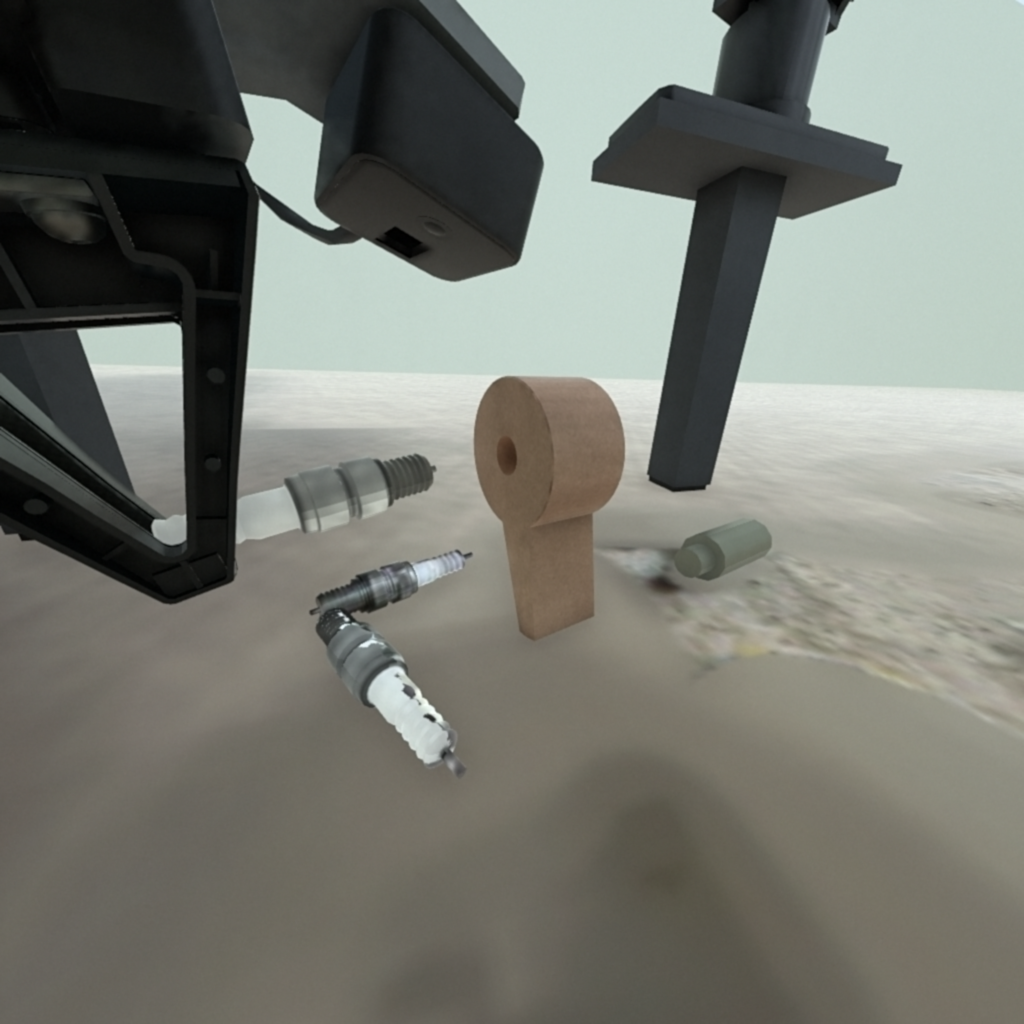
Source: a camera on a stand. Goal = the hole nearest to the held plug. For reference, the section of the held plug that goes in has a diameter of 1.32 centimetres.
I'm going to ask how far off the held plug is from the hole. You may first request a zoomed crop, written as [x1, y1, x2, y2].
[220, 350, 550, 680]
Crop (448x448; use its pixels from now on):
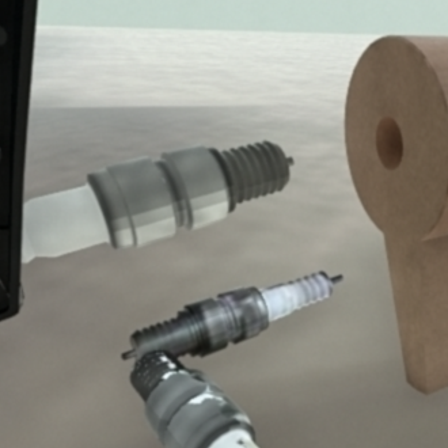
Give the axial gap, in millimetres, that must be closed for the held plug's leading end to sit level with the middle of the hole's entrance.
29 mm
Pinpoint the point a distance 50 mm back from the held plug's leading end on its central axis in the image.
(75, 219)
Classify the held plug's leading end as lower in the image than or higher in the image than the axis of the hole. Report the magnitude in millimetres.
Lower, 2 mm
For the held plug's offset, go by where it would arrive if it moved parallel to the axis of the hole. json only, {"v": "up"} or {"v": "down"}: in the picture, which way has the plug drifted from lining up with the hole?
{"v": "down"}
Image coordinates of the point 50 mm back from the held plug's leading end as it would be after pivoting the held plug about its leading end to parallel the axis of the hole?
(65, 186)
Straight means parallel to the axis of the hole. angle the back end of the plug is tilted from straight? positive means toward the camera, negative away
+6°
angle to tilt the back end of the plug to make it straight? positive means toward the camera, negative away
-6°
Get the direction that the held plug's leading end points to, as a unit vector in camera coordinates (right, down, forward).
[0.77, -0.31, 0.57]
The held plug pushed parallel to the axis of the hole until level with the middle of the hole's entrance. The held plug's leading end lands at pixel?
(389, 149)
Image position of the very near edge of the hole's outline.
(403, 142)
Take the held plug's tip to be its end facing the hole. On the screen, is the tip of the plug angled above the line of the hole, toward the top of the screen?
Yes
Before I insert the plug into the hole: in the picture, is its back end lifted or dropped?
Dropped
